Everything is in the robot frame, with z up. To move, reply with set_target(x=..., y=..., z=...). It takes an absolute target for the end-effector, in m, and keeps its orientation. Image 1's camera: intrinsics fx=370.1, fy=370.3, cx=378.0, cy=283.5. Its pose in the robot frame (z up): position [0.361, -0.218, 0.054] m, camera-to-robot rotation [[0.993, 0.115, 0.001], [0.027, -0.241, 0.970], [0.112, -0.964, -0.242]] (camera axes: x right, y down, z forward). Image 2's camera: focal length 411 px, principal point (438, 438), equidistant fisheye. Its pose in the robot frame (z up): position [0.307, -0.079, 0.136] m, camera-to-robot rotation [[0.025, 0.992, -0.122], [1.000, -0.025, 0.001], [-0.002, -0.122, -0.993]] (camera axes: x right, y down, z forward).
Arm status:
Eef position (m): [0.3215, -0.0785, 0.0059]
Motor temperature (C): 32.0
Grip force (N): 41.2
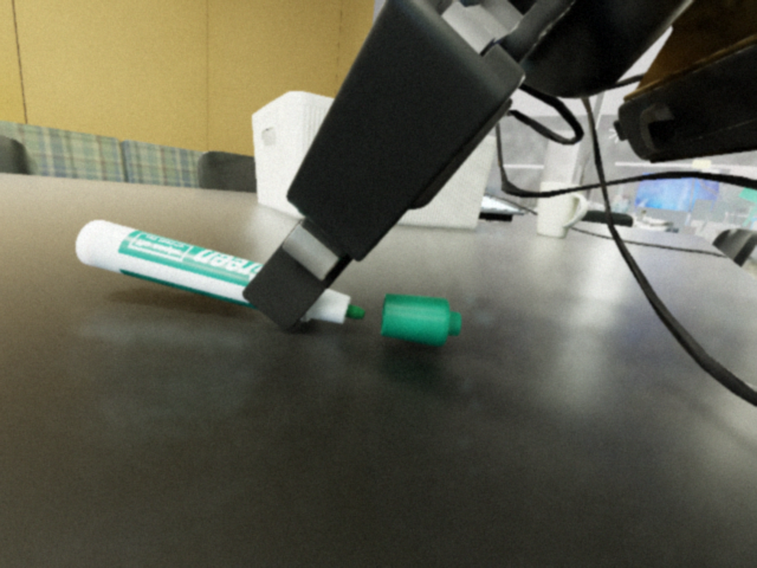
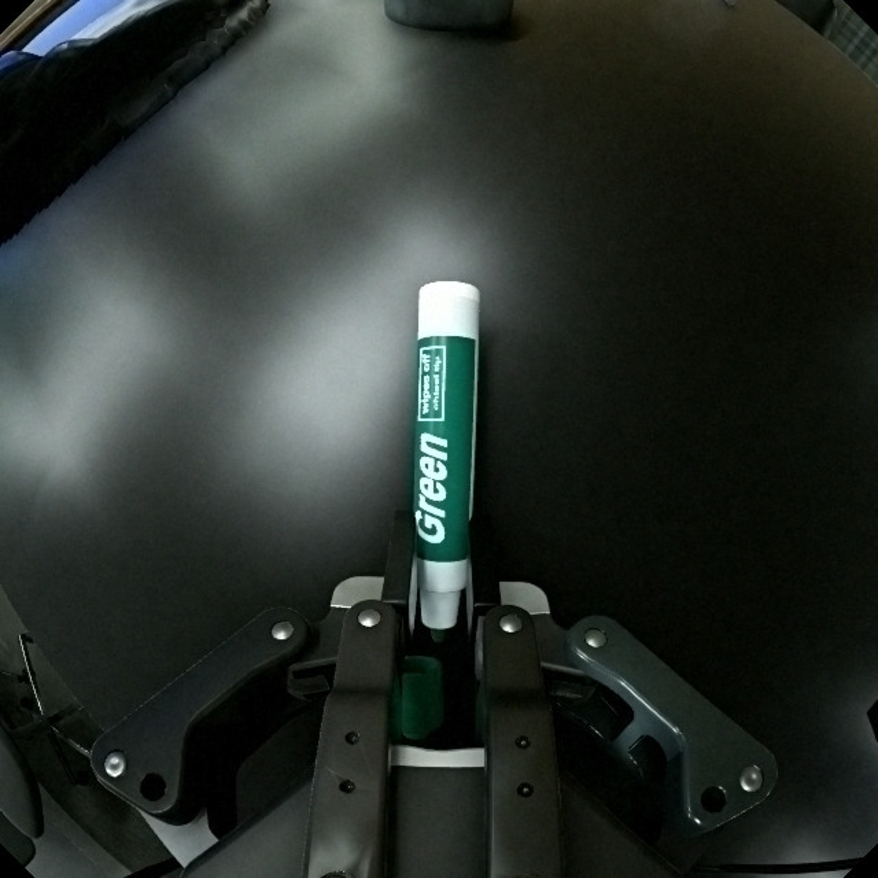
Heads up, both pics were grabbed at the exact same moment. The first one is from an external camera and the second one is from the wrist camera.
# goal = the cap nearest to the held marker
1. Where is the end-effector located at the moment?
[0.3215, -0.0785, 0.0059]
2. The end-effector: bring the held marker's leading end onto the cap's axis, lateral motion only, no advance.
set_target(x=0.3216, y=-0.0859, z=0.0096)
